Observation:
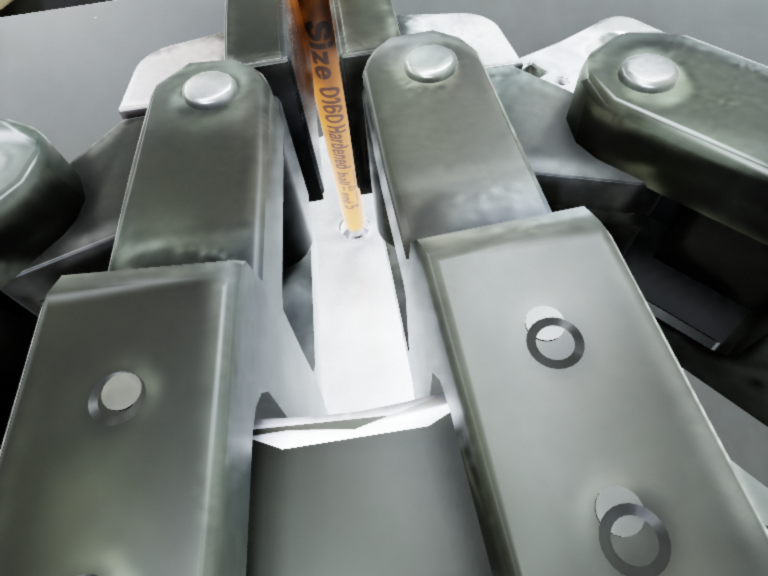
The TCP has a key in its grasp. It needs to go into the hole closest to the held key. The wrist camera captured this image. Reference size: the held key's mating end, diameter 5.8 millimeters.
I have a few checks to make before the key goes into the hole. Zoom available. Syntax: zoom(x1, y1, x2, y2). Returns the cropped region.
zoom(300, 160, 430, 290)
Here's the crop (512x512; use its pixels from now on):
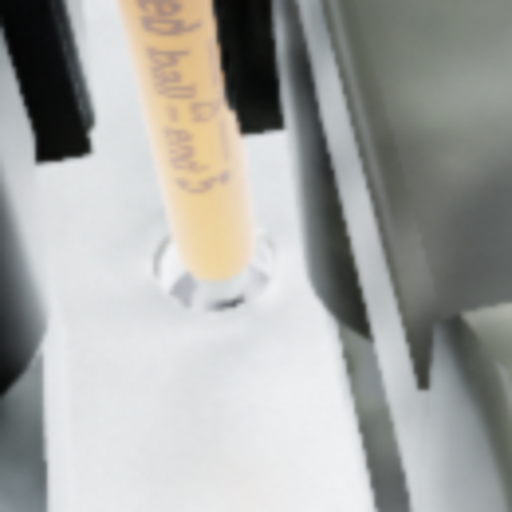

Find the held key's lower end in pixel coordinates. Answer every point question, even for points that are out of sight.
(222, 281)

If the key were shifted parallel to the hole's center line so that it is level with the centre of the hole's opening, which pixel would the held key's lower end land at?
(227, 316)

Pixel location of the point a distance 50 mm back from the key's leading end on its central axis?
(183, 67)

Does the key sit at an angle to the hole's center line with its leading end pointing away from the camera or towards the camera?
Away

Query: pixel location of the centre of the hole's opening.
(215, 262)

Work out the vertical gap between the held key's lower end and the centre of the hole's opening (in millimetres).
5.6 mm

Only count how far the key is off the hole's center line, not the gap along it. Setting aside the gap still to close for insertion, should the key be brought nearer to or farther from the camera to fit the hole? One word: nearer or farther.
farther

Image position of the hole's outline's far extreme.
(209, 219)
